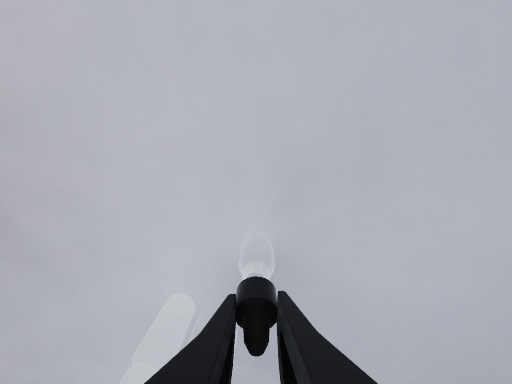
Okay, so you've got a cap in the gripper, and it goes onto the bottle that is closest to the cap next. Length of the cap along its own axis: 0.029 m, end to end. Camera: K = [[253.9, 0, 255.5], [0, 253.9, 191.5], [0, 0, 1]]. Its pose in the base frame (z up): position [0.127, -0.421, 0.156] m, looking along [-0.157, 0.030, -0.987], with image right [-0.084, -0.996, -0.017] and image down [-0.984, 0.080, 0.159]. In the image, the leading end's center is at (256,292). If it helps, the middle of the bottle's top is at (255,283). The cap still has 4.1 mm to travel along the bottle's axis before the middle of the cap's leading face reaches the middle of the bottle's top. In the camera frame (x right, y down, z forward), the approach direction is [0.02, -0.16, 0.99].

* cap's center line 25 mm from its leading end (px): (255,340)
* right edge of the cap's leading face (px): (276,293)
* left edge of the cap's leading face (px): (236,292)
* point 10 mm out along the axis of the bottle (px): (255,295)
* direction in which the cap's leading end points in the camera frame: [0.01, -0.32, 0.95]
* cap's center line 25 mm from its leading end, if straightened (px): (254,330)
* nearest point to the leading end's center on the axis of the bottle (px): (255,288)
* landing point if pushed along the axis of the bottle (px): (256,288)
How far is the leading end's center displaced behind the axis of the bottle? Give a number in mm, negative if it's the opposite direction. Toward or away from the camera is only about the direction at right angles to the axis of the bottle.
2.4
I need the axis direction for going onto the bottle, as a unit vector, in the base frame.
[0.00, 0.00, -1.00]
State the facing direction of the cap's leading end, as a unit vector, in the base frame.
[0.17, 0.00, -0.99]
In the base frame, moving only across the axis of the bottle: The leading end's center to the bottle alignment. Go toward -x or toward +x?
+x
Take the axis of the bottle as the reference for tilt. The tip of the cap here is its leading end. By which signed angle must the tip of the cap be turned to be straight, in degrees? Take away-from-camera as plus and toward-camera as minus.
+10°
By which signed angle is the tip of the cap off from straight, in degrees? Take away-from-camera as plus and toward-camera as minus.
-10°
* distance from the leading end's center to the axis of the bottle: 2.4 mm
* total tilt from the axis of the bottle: 10°
